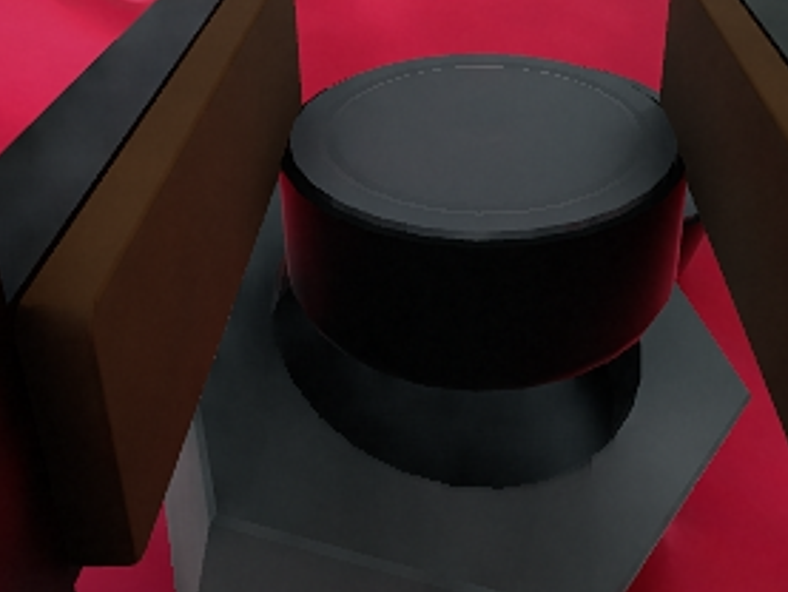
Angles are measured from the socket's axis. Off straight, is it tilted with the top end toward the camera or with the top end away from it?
Top away
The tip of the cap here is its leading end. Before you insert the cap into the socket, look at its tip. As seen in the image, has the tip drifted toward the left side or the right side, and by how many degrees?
The right side, 16 degrees
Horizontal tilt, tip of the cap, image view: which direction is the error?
Right
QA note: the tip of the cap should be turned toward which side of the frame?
Left
